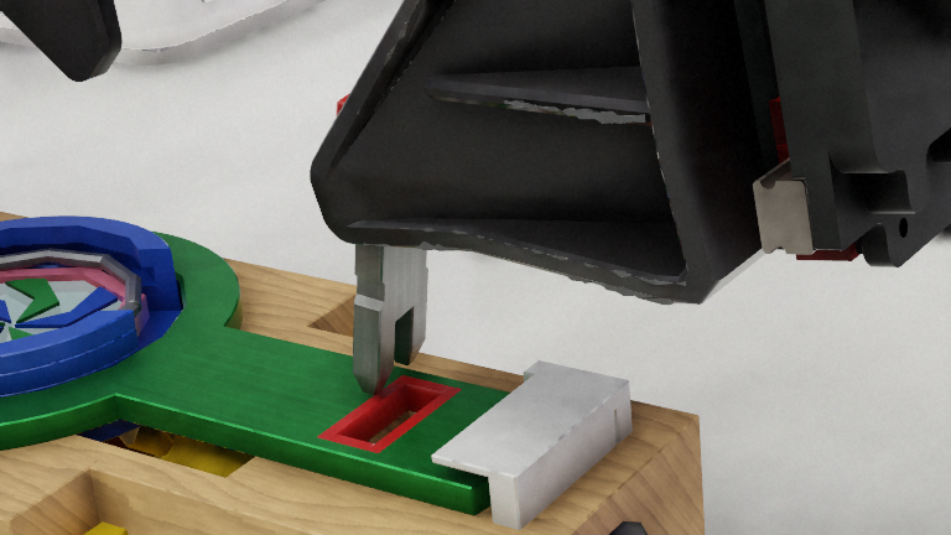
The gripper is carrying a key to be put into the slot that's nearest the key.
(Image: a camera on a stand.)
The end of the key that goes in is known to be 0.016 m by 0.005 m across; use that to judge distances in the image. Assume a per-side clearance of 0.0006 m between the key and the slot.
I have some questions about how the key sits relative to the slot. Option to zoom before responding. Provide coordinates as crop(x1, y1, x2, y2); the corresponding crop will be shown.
crop(240, 230, 530, 520)
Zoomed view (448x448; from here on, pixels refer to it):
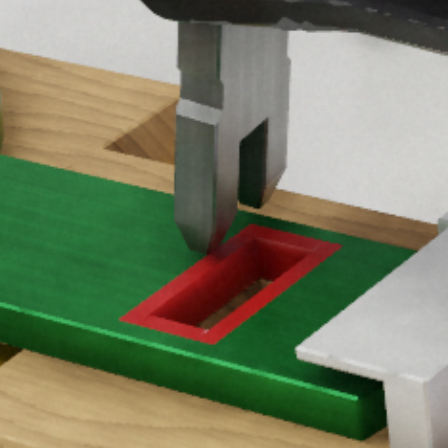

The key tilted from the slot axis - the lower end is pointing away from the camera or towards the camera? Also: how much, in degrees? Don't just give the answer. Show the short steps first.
If it were straight, the key would be seen about 63° from end-on
It's seen about 58° from end-on
Its top leans 63 - 58 = 5° towards the camera, so its lower end points away from the camera
Answer: away, 5°

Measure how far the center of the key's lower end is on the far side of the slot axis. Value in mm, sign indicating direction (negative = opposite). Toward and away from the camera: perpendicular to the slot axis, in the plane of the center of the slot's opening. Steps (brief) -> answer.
Lower end at (229, 225), slot at (232, 282)
Gap along the axis ≈ 0.6 mm
Pushed straight in, it lands at (230, 230)
Its miss has a component of 51.4 px away from the camera
Scale that way ≈ 4.4 px/mm
Offset = 51.4 / 4.4 = 11.7 mm
Answer: 11.7

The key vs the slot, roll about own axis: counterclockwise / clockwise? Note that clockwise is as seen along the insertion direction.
counterclockwise

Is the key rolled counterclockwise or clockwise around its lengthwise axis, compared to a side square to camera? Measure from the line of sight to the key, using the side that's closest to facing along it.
clockwise

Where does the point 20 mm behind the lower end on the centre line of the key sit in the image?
(235, 59)

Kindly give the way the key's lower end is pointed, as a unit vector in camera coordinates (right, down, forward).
[-0.05, 0.88, 0.48]

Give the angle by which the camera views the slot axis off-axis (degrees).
62°

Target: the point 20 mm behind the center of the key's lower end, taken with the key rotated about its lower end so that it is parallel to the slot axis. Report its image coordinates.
(209, 53)
